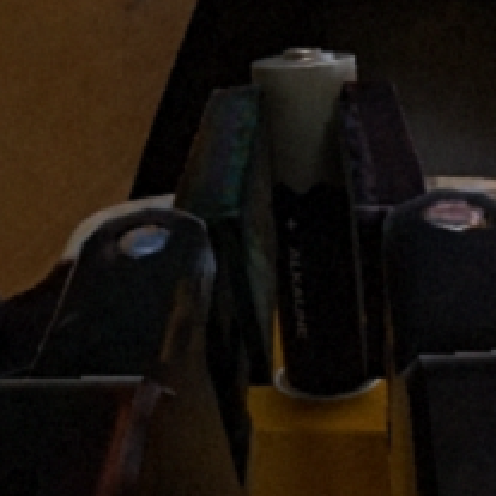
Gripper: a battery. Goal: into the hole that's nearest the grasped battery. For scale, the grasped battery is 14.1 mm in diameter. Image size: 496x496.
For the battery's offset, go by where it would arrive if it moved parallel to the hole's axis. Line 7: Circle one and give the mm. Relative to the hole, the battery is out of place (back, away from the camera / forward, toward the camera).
Forward, toward the camera, 4.9 mm
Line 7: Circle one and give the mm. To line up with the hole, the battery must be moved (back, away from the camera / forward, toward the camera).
Back, away from the camera, 4.9 mm
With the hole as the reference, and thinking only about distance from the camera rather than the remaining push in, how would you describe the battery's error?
Closer to the camera than the target
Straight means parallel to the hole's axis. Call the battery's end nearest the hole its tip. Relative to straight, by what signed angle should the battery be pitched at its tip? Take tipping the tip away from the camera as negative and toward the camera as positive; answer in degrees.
+4.9°
